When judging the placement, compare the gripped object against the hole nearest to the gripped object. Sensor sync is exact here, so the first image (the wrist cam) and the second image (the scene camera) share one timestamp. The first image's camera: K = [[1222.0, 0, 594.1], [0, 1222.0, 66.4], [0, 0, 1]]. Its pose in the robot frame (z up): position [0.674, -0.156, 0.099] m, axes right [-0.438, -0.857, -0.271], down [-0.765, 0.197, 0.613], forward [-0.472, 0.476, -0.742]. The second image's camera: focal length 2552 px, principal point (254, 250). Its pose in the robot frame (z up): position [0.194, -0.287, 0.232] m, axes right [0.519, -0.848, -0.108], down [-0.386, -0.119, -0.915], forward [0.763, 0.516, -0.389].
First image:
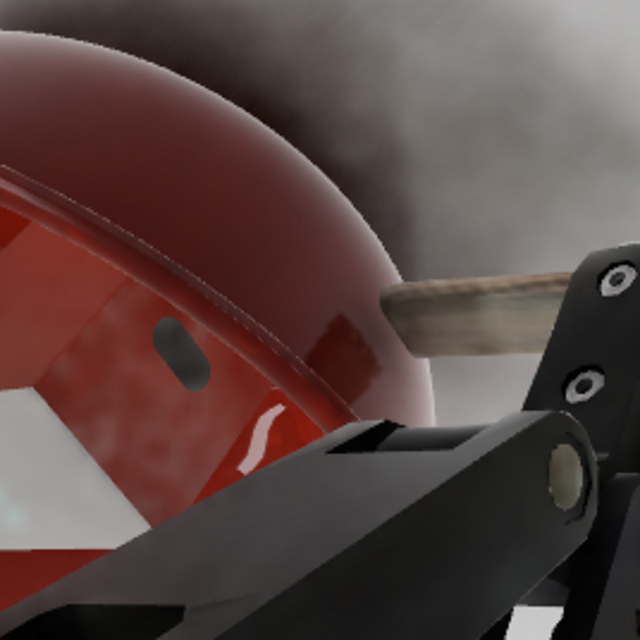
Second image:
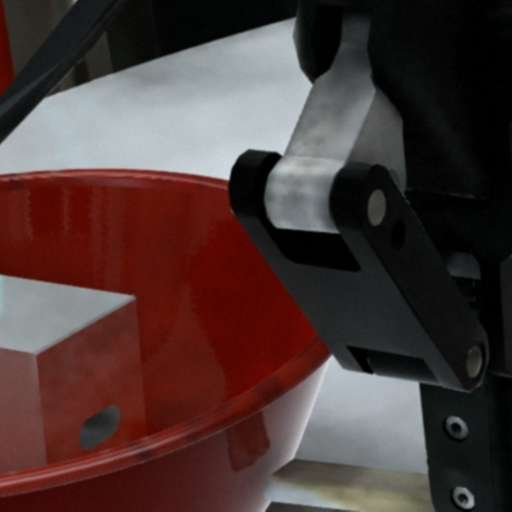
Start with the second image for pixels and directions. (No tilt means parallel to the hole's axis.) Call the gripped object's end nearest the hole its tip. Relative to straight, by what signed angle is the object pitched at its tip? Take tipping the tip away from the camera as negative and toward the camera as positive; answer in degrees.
-2°

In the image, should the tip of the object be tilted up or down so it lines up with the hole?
up

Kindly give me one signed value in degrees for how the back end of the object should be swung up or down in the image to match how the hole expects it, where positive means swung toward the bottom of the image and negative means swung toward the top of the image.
+4°

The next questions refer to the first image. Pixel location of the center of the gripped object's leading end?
(400, 321)

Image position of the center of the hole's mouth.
(182, 354)

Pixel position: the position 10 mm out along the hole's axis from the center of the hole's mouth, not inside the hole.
(224, 349)

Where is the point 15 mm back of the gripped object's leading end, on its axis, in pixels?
(476, 317)

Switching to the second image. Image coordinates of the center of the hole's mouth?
(99, 427)

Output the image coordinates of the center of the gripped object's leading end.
(278, 479)

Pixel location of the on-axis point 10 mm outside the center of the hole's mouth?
(139, 434)

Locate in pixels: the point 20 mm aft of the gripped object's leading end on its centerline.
(364, 488)

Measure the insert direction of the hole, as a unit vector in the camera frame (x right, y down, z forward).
[-0.85, -0.12, 0.52]

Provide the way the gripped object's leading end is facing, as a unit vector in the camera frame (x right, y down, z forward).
[-0.84, -0.04, 0.54]

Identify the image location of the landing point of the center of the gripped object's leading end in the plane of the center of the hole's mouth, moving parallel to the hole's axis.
(97, 444)

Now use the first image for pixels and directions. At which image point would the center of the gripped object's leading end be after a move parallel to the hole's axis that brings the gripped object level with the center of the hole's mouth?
(197, 346)
